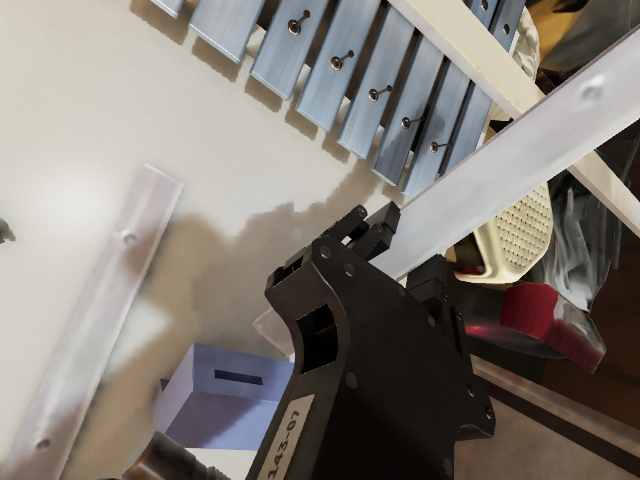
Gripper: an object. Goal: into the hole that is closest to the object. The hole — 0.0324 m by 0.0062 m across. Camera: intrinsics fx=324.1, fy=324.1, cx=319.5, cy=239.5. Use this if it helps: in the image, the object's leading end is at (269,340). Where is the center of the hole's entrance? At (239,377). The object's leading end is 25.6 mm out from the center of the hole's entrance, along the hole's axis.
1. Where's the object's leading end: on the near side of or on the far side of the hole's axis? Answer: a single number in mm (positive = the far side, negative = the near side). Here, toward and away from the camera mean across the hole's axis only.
12.0
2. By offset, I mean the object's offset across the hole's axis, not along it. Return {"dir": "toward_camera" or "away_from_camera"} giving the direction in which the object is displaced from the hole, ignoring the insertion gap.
{"dir": "away_from_camera"}
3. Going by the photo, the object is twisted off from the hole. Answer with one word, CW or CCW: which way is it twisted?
CW
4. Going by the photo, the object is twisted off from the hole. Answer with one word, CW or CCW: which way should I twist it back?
CCW
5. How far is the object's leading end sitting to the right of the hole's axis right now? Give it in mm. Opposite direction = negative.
1.8
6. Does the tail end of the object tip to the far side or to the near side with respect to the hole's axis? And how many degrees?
8.1° to the near side
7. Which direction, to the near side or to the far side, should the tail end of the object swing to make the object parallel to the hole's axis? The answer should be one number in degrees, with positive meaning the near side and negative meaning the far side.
-8.1
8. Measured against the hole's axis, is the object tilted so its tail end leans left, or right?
right
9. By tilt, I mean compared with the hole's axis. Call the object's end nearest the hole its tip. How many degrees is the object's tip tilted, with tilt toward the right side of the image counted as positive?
-14.8°
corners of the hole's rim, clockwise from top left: (214,369), (261,377), (263,385), (214,378)
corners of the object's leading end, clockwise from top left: (252,322), (287,352), (285,358), (249,327)
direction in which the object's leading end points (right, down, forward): [-0.70, 0.58, 0.41]
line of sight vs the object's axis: 48.4°
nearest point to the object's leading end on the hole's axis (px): (259,348)
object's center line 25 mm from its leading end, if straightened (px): (289,311)
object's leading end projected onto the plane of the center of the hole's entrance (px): (249,368)
